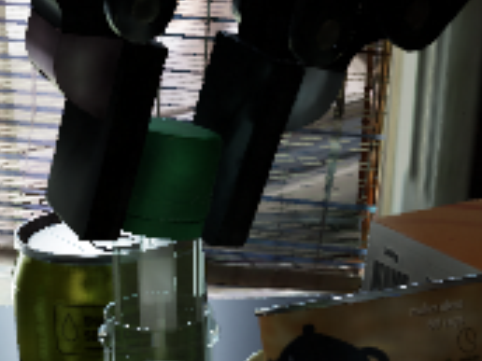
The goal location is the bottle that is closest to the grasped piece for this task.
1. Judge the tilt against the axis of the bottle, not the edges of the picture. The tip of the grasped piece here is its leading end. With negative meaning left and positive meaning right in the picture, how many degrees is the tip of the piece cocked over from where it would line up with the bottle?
-13.4°
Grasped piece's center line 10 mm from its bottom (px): (153, 174)
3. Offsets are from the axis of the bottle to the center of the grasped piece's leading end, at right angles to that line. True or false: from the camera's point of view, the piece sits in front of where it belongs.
True
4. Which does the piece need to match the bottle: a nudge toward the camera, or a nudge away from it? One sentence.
It needs a nudge away from the camera.
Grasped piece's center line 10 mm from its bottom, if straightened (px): (141, 174)
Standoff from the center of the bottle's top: 5.9 mm
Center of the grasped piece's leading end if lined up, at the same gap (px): (155, 217)
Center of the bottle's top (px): (156, 245)
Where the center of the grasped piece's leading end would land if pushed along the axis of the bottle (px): (144, 250)
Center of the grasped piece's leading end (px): (143, 222)
